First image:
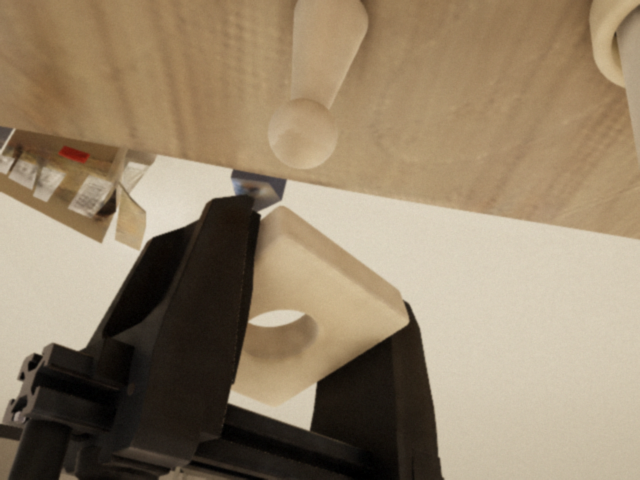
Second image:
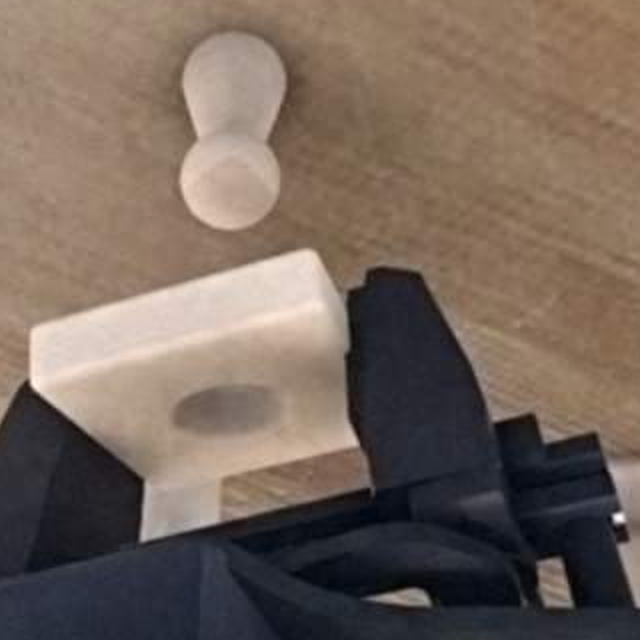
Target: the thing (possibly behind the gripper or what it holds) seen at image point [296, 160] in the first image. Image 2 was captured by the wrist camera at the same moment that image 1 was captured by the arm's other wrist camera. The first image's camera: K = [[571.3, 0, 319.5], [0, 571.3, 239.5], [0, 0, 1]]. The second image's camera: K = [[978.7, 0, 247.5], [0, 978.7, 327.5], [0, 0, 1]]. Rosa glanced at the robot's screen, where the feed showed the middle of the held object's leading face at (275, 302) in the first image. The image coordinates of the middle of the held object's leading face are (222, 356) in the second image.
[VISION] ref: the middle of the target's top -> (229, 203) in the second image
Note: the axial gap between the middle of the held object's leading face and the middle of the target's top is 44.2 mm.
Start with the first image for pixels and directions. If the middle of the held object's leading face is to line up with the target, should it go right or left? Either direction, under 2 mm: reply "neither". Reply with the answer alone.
left

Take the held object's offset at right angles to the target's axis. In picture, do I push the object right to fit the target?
No

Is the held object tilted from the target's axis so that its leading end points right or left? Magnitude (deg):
left, 16°

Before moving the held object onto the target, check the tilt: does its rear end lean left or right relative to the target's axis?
right

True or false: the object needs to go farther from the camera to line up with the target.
True

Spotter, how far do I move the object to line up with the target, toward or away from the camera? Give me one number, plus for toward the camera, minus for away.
-1.5 mm

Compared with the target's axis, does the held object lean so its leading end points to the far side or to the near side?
far side

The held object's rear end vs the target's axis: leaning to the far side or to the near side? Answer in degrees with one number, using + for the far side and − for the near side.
-18

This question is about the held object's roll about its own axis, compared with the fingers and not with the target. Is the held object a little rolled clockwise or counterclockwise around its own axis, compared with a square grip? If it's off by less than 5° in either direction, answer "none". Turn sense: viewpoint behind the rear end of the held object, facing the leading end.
none

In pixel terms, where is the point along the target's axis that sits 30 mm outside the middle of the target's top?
(274, 251)

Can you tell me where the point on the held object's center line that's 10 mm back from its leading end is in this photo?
(279, 336)

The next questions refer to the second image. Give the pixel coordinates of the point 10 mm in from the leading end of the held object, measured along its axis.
(228, 413)

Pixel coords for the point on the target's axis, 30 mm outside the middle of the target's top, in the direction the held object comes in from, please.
(226, 288)

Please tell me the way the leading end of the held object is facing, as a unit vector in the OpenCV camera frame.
[-0.11, -0.85, 0.52]

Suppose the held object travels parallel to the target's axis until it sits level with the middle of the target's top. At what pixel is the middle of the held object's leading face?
(228, 218)

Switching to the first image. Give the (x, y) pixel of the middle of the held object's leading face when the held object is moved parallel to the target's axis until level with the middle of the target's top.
(308, 159)

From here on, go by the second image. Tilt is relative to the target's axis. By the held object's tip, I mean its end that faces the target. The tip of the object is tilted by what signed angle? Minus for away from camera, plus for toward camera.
+22°

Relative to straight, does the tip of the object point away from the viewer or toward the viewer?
toward
